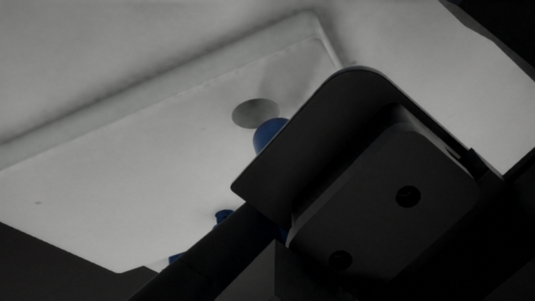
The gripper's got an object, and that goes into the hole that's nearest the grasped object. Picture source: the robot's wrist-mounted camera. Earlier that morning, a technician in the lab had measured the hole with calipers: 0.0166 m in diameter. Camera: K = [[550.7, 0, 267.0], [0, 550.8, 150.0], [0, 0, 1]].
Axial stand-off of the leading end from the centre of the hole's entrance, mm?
12.6 mm
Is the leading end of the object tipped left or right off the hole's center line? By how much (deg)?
5° left
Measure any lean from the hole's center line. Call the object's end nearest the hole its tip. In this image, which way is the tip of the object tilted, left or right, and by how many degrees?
Left, 5 degrees
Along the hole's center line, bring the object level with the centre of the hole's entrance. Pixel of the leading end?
[270, 108]
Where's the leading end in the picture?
[276, 138]
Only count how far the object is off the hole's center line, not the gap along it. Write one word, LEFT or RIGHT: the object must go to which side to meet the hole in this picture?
LEFT
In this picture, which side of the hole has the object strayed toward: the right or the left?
It has strayed toward the right.
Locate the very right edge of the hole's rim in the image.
[280, 109]
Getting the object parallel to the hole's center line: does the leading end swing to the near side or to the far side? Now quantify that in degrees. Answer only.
24° to the near side
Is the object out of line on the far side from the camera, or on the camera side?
On the camera side, 1.7 mm.
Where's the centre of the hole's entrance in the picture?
[256, 114]
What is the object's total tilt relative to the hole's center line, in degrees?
25
